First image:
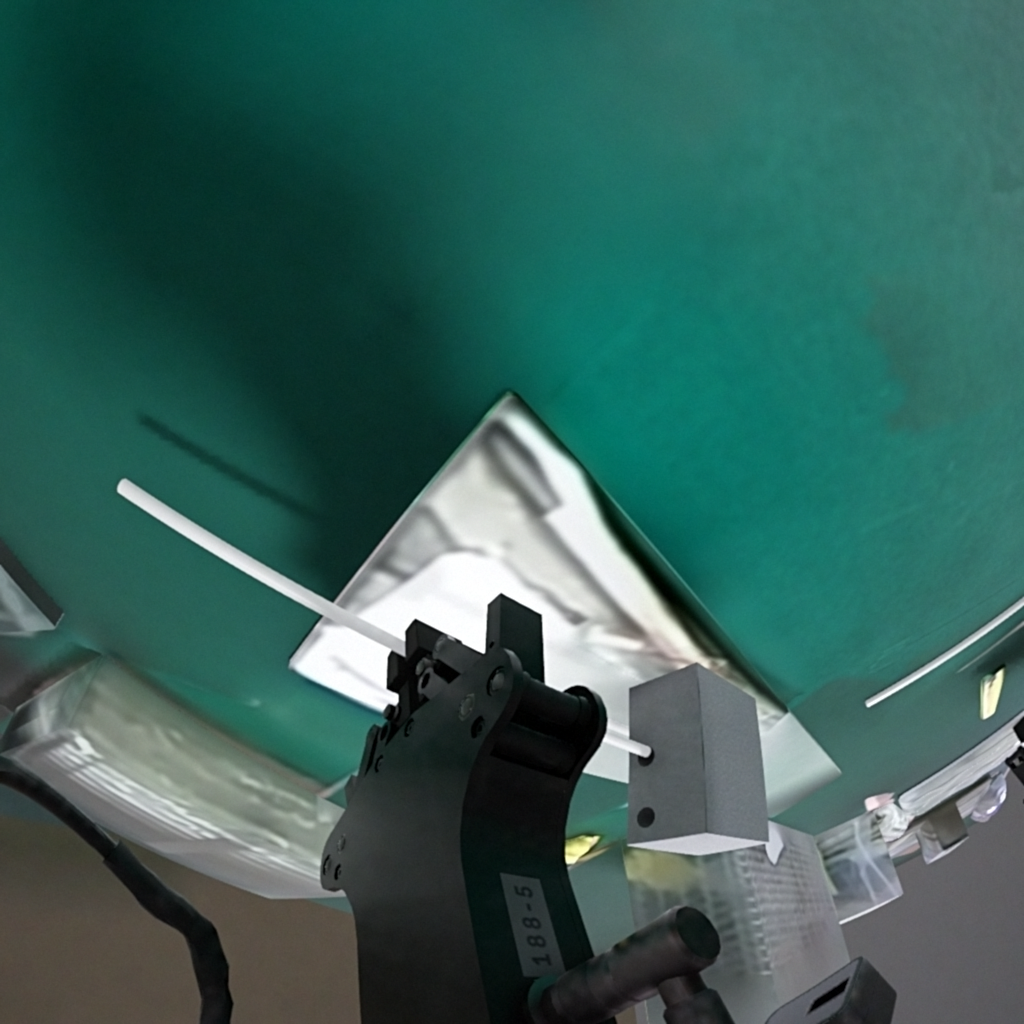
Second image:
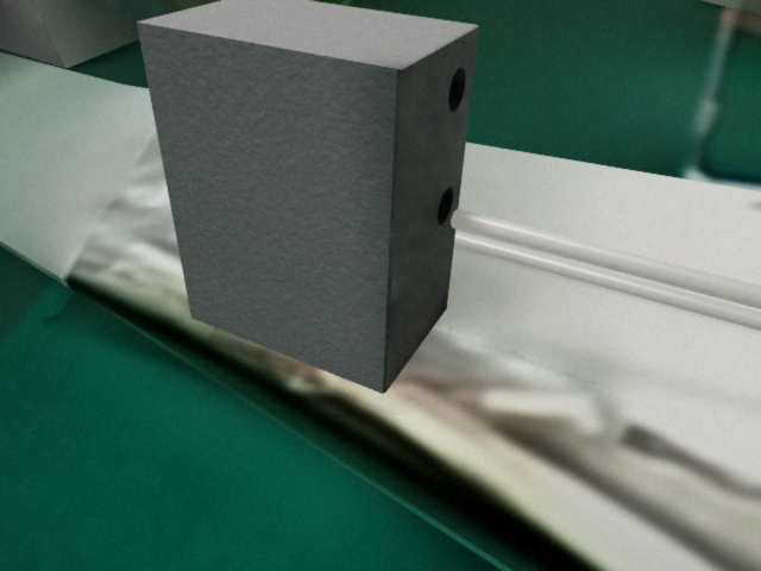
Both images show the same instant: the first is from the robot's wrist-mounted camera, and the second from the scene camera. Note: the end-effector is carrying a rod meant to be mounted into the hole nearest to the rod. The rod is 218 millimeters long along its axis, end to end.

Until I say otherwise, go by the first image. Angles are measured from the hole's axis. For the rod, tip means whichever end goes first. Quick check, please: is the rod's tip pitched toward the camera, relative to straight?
Yes
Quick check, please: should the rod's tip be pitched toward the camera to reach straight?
No
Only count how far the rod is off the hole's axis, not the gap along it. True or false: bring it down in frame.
True
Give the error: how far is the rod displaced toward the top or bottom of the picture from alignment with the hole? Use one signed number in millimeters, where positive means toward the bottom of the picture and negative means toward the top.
-2.1 mm
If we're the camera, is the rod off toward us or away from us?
toward us
